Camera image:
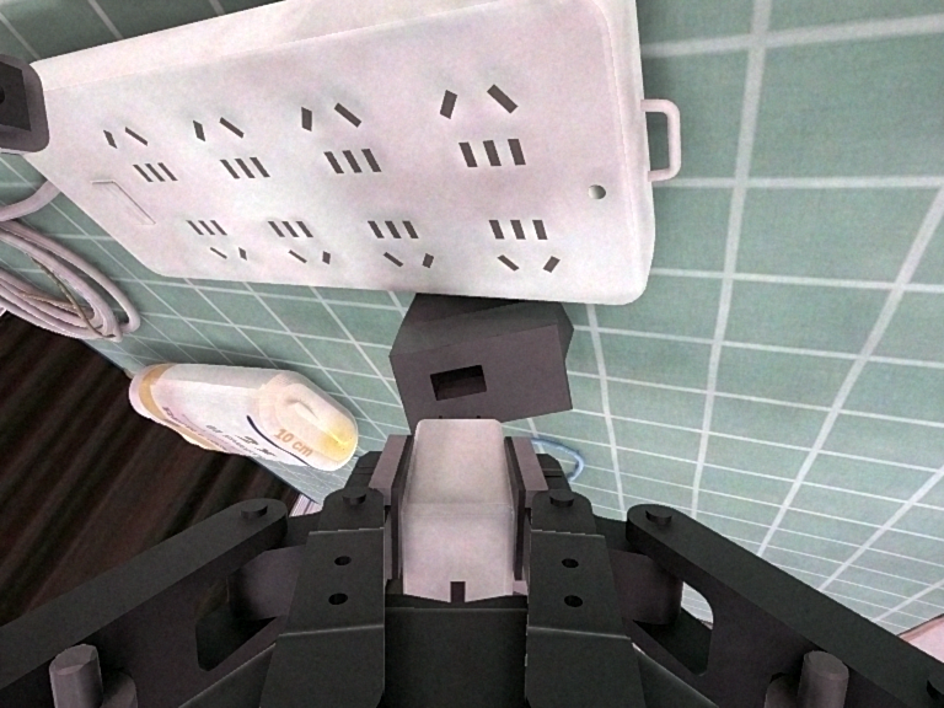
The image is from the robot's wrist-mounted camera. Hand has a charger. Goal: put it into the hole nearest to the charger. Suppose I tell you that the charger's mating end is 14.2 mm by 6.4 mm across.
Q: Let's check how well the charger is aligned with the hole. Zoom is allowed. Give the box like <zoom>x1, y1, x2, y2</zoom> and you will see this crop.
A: <zoom>350, 300, 580, 530</zoom>
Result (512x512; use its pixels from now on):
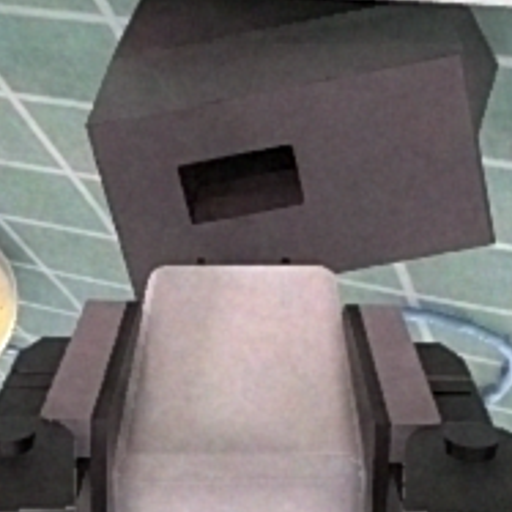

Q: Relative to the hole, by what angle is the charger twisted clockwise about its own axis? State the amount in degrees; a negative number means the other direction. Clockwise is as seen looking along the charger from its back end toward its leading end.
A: +13

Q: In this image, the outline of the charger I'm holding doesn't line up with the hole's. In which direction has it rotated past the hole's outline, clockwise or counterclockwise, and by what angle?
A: Clockwise, 13°.

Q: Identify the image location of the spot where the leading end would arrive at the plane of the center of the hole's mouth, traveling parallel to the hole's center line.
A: (245, 242)

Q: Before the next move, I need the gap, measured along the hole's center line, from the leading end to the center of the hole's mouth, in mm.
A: 11

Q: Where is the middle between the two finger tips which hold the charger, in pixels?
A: (241, 396)

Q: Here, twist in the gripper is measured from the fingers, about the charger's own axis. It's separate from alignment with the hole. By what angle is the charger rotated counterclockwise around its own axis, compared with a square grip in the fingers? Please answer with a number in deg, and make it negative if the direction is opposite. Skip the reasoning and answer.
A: +1

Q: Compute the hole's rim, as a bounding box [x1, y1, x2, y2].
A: [175, 143, 305, 225]

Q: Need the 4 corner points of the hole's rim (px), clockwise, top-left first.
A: (175, 165), (292, 143), (305, 204), (191, 225)

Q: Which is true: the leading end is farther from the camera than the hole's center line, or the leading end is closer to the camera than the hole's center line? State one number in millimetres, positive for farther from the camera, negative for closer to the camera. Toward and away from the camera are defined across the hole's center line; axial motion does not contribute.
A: +10

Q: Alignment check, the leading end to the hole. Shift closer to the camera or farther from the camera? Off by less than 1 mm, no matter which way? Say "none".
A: Closer

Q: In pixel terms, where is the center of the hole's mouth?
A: (241, 185)

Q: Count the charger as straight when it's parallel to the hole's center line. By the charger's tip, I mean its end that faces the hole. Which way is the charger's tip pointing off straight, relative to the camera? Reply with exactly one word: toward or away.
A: away

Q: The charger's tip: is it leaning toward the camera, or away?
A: away

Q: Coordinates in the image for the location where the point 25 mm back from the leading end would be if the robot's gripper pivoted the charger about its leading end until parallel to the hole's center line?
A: (237, 369)

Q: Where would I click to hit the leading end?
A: (243, 276)

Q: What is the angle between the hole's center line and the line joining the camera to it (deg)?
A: 25
